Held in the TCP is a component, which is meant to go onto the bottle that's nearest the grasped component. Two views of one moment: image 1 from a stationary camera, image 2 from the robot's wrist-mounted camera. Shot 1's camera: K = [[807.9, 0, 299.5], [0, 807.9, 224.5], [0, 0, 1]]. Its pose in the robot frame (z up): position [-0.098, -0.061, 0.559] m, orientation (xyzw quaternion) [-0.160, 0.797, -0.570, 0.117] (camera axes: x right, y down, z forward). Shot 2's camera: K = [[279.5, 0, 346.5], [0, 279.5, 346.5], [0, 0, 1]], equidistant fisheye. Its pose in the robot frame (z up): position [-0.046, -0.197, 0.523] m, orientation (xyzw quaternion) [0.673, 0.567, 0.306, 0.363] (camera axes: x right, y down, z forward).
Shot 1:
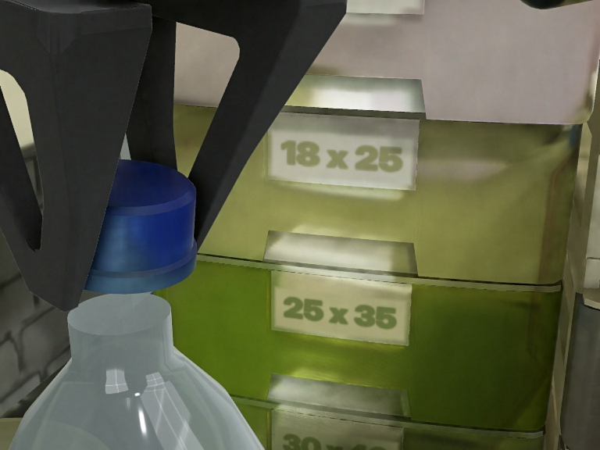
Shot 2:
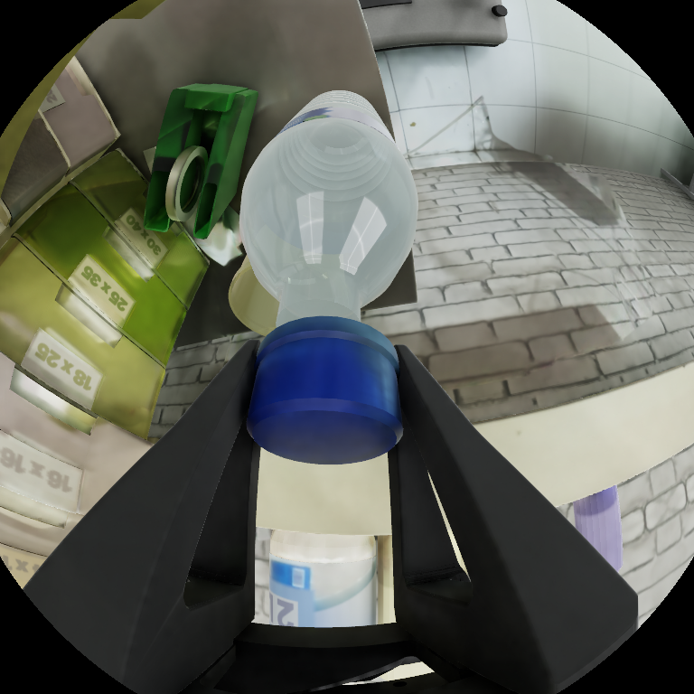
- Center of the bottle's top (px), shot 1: (119, 312)
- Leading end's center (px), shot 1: (122, 258)
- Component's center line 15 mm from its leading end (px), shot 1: (123, 201)
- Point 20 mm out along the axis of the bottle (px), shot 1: (113, 239)
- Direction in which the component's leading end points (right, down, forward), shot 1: [-0.11, 0.91, 0.39]
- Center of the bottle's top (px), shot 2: (318, 328)
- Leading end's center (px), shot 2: (327, 368)
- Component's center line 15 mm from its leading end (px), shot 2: (324, 422)
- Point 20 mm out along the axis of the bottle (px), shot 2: (314, 388)
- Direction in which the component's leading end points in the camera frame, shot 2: [-0.01, -0.75, 0.66]
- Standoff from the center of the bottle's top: 17.4 mm
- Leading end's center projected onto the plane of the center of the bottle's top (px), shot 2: (329, 314)
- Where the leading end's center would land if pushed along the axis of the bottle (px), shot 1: (127, 323)

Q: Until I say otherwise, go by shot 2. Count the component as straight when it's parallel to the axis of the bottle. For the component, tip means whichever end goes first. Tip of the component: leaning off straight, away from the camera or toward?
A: Away

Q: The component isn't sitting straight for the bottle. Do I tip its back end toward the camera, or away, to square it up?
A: Away

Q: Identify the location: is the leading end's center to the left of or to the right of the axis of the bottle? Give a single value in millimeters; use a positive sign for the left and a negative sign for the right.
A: -3.1

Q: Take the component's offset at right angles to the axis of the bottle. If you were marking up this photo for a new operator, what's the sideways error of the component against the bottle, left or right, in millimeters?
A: Right, 3.1 mm

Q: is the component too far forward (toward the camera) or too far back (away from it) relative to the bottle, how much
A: too far forward, 6.9 mm
